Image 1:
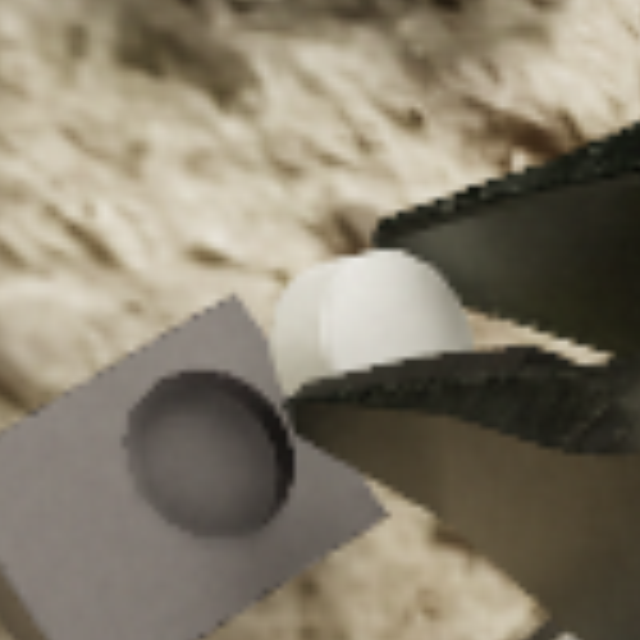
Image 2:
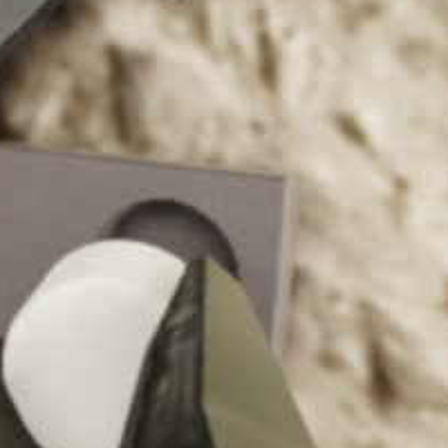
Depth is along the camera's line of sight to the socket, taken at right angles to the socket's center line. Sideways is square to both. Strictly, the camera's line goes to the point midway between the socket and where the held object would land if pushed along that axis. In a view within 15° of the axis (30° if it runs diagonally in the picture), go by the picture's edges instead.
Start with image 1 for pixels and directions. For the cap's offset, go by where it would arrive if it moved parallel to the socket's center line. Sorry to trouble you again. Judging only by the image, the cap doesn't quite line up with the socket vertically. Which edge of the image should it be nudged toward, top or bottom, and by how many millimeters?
Bottom, 6 mm
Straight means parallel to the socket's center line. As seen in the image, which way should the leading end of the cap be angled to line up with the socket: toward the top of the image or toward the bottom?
bottom
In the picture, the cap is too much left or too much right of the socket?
Too much right
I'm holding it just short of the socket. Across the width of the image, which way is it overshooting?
To the right.
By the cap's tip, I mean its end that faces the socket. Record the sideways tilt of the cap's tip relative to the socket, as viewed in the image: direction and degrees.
Left, 14.0°
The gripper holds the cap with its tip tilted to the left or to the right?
The tip is tilted to the left.
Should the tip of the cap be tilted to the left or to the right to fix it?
The tip should be tilted to the right.
